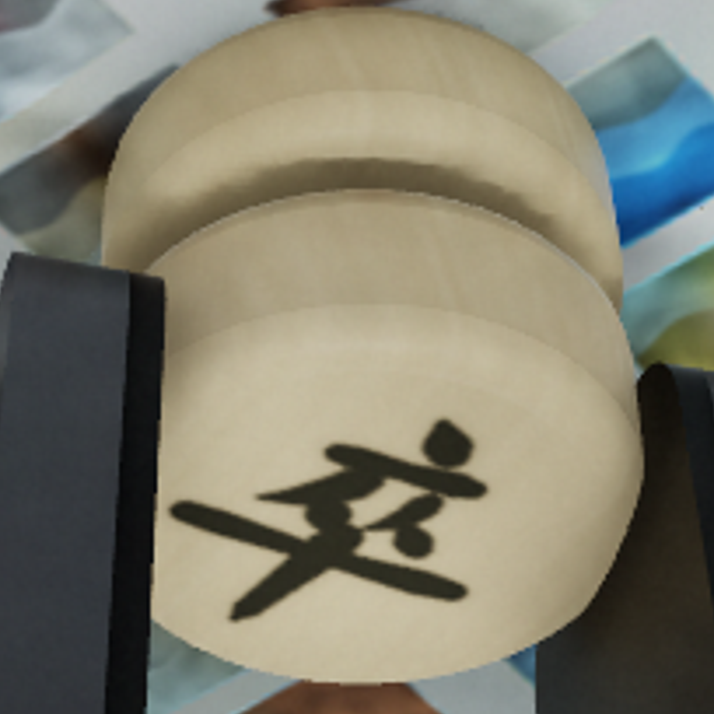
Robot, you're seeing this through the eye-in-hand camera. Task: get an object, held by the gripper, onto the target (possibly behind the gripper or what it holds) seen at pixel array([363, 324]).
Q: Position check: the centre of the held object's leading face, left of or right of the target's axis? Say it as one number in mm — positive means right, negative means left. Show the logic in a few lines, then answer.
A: Leading end at [362, 361], target at [363, 324]
Gap along the axis ≈ 2.0 mm
Pushed straight on, it lands at [361, 333]
Its miss has a component of 2.9 px left
Scale that way ≈ 20.79 px/mm
Offset = 2.9 / 20.79 = 0.1 mm
Answer: -0.1
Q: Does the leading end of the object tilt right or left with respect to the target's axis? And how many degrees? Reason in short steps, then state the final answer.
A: Leading end at [362, 361]
10 mm back along its center line: [365, 531]
If it were straight, that would be at [371, 517]
The difference has a component of 6.1 px left
At about 22.26 px/mm, that's 6.1 / 22.26 = 0.3 mm
Its back end leans asin(0.3 / 10) = 2° that way, so its leading end points right
Answer: right, 2°
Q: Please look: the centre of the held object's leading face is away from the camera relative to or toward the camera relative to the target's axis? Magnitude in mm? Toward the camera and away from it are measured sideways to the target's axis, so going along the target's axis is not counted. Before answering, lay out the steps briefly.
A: Leading end at [362, 361], target at [363, 324]
Gap along the axis ≈ 2.0 mm
Pushed straight on, it lands at [361, 333]
Its miss has a component of 8.1 px away from the camera
Scale that way ≈ 15.42 px/mm
Offset = 8.1 / 15.42 = 0.5 mm
Answer: away, 0.5 mm
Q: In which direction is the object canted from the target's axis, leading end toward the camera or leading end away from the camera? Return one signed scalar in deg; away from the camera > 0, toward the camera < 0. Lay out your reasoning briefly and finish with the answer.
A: If it were straight, the object would be seen about 44° from end-on
It's seen about 49° from end-on
Its back end leans 49 - 44 = 5° away from the camera, so its leading end points toward the camera
Answer: -5
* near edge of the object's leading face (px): [351, 172]
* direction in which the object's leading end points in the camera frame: [-0.01, -0.62, 0.78]
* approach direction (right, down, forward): [-0.03, -0.55, 0.83]
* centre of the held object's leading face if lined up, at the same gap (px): [365, 353]
